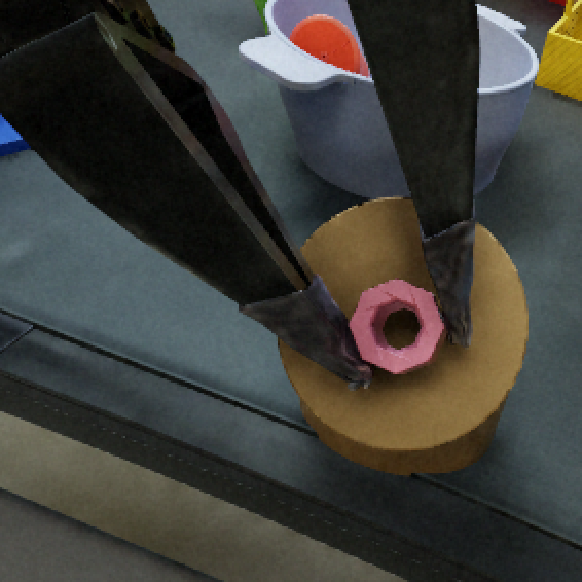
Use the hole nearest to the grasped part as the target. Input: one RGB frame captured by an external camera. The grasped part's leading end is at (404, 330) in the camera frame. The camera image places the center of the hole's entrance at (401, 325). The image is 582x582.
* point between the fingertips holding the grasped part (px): (415, 362)
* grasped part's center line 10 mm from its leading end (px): (398, 327)
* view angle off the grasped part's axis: 9°

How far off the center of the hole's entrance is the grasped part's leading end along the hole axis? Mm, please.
Unclear when looking along the axis: roughly 0 to 16 mm. A look from the side would settle it.
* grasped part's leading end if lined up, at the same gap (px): (400, 324)
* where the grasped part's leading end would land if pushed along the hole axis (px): (405, 331)
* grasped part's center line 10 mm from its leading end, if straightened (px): (398, 327)

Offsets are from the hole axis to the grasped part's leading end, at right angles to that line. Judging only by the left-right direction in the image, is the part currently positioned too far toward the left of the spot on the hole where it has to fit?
No

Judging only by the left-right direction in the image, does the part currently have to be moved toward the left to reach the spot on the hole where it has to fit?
Yes

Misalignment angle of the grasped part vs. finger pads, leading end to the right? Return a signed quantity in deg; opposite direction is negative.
-1

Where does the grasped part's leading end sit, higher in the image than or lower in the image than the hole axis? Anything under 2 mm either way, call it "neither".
neither

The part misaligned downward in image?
Yes

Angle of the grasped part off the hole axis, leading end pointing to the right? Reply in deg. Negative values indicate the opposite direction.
0
